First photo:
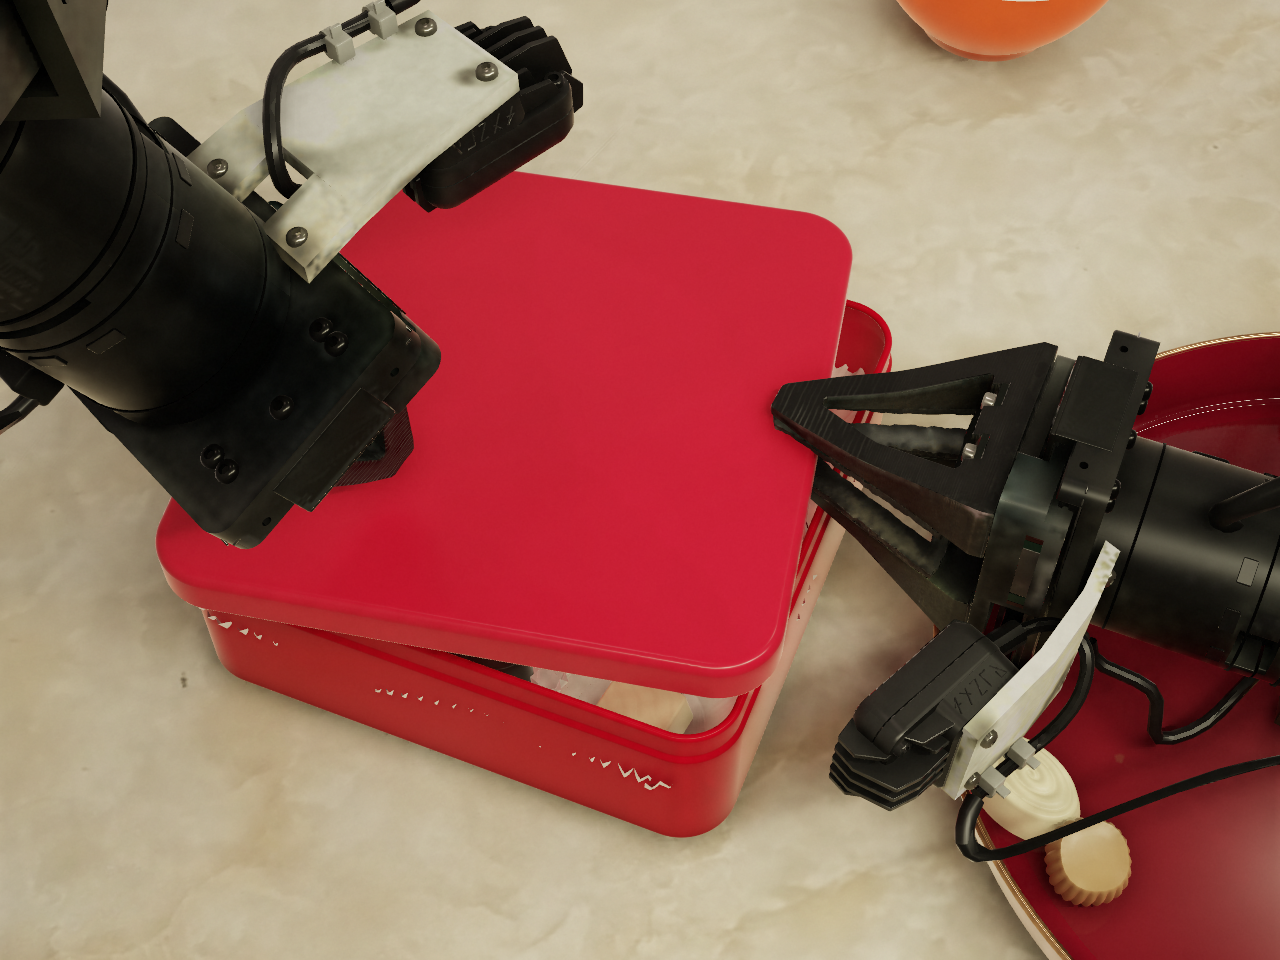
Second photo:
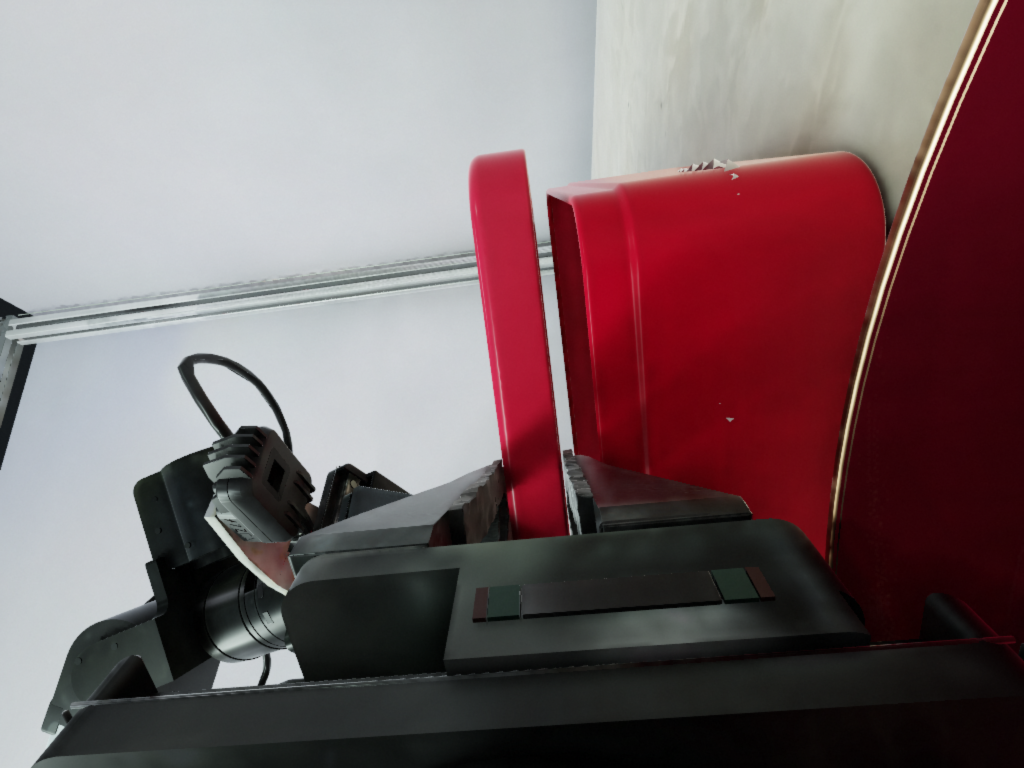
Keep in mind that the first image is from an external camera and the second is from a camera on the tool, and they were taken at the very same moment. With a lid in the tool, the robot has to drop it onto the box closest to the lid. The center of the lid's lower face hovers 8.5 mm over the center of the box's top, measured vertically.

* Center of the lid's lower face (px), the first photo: (528, 409)
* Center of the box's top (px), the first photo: (554, 429)
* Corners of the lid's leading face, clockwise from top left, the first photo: (337, 173), (856, 247), (771, 710), (144, 599)
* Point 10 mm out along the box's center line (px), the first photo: (553, 410)
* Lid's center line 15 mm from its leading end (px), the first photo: (526, 378)
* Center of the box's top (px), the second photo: (579, 426)
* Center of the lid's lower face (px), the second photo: (557, 424)
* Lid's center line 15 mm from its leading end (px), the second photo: (521, 428)
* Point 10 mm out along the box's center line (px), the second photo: (554, 429)
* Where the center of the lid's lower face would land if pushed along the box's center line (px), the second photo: (577, 422)
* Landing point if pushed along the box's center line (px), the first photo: (529, 426)

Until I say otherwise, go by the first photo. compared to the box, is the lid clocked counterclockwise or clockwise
counterclockwise

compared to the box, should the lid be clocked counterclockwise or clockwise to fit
clockwise

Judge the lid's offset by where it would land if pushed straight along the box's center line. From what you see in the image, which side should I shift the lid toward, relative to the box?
The right

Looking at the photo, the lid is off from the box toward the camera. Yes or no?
No

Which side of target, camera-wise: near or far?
Far.

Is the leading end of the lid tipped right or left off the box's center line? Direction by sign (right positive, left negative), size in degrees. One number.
1

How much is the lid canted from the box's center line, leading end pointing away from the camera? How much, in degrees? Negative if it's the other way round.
-1

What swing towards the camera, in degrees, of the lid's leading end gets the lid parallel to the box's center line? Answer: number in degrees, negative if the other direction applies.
-1
